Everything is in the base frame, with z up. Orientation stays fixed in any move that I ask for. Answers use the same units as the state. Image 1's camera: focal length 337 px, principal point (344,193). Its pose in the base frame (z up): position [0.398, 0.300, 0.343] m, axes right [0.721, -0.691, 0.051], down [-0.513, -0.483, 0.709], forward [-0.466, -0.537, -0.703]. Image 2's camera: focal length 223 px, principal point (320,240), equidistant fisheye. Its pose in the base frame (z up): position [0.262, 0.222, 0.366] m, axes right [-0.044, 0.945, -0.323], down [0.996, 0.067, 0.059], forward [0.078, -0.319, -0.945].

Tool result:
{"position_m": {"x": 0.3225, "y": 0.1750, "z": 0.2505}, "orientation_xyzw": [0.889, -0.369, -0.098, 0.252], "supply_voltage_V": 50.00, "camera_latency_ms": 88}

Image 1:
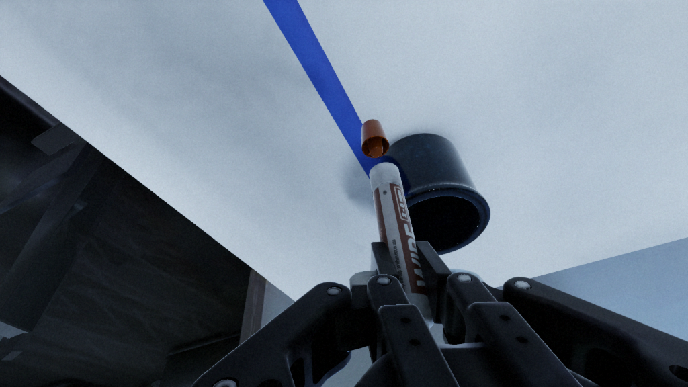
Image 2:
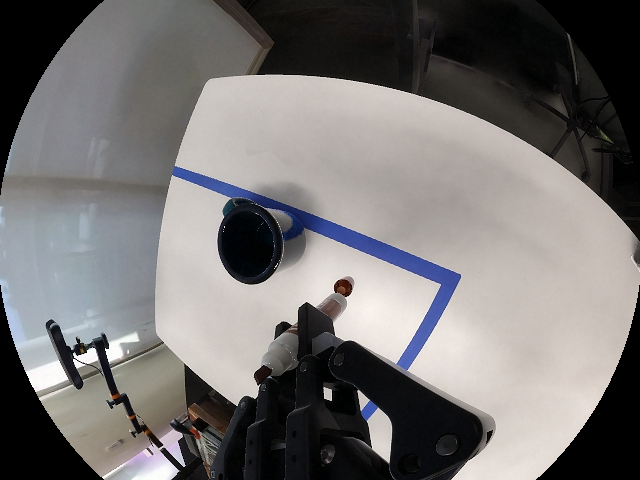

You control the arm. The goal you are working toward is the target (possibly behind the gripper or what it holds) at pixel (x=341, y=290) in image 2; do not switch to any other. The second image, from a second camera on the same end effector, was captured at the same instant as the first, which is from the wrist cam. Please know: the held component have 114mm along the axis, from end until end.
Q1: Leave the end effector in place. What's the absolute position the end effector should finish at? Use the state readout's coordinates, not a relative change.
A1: {"x": 0.3225, "y": 0.1750, "z": 0.2505}
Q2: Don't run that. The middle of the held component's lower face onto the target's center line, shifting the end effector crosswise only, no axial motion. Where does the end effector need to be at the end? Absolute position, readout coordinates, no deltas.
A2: {"x": 0.3186, "y": 0.1727, "z": 0.2505}
